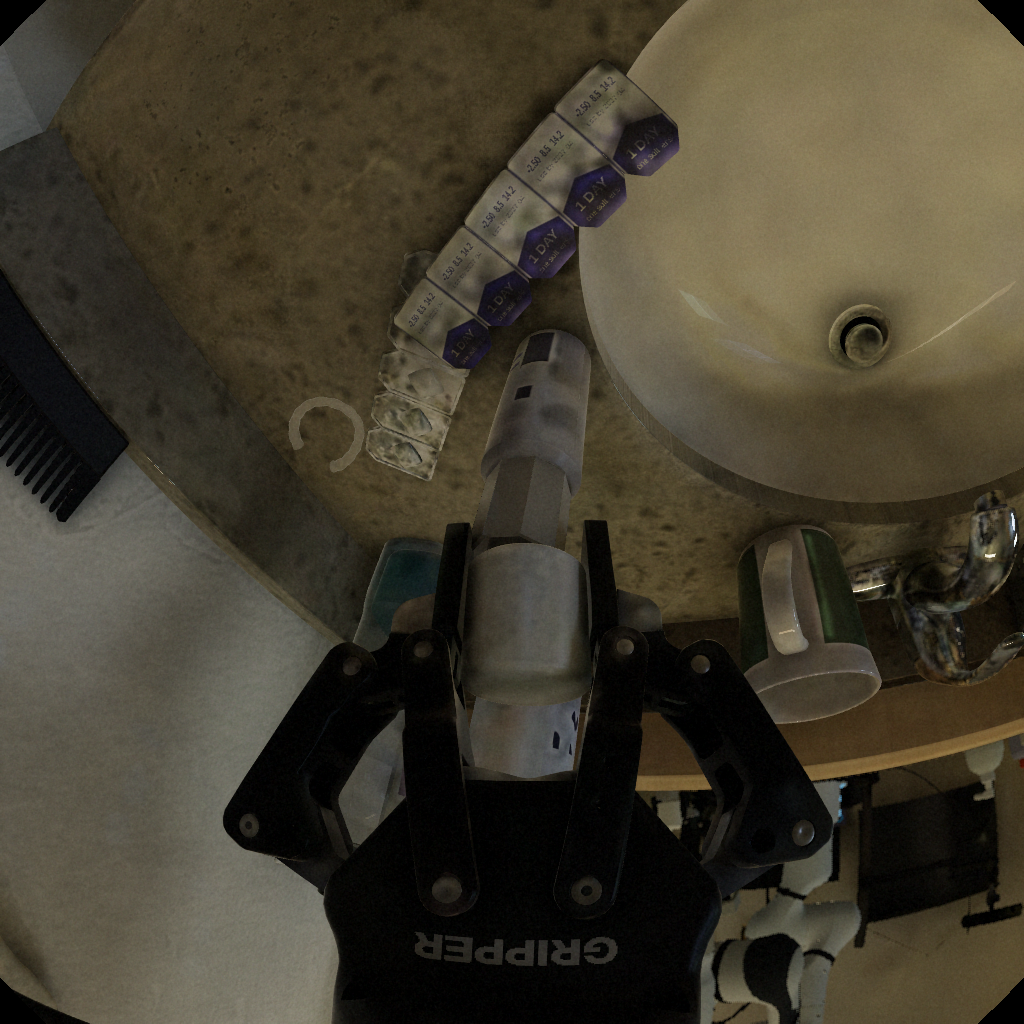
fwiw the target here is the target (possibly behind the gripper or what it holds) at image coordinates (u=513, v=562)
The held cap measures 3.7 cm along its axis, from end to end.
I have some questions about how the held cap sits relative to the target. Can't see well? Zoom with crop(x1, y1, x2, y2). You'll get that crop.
crop(390, 460, 670, 740)
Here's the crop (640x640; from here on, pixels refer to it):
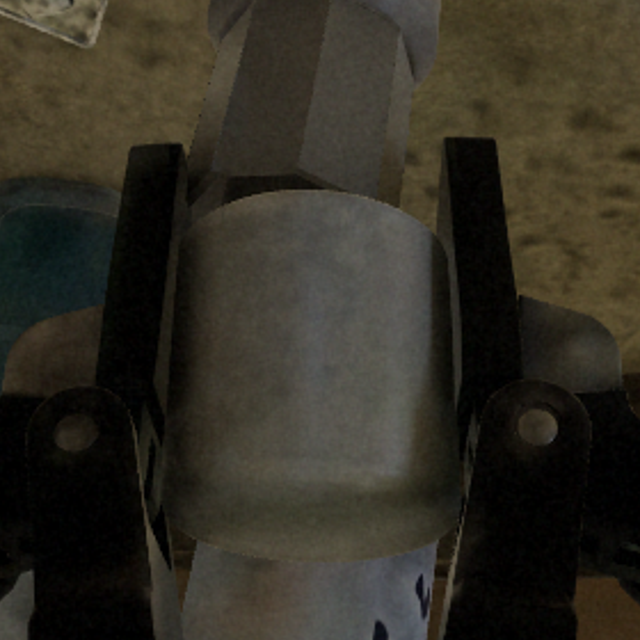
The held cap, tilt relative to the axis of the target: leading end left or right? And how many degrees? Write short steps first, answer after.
Leading end at (312, 258)
30 mm back along its center line: (306, 475)
If it were straight, that would be at (273, 470)
The difference has a component of 32.8 px right
At about 8.59 px/mm, that's 32.8 / 8.59 = 3.8 mm
Its back end leans asin(3.8 / 30) = 7° that way, so its leading end points left
Final answer: 7° left
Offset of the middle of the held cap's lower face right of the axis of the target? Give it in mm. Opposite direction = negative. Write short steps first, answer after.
Leading end at (312, 258), target at (282, 233)
Gap along the axis ≈ 4.6 mm
Pushed straight on, it lands at (317, 230)
Its miss has a component of 33.9 px right
Scale that way ≈ 7.48 px/mm
Offset = 33.9 / 7.48 = 4.5 mm
Final answer: 4.5
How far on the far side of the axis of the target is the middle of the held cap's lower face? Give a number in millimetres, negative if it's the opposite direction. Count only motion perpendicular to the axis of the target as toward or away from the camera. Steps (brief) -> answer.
Leading end at (312, 258), target at (282, 233)
Gap along the axis ≈ 4.6 mm
Pushed straight on, it lands at (317, 230)
Its miss has a component of 10.1 px closer to the camera
Scale that way ≈ 4.18 px/mm
Offset = 10.1 / 4.18 = 2.4 mm
Final answer: -2.4
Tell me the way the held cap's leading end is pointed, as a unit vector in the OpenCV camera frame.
[0.04, -0.77, 0.63]
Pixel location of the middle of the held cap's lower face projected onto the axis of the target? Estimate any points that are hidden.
(276, 261)
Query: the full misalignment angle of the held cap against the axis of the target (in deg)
7
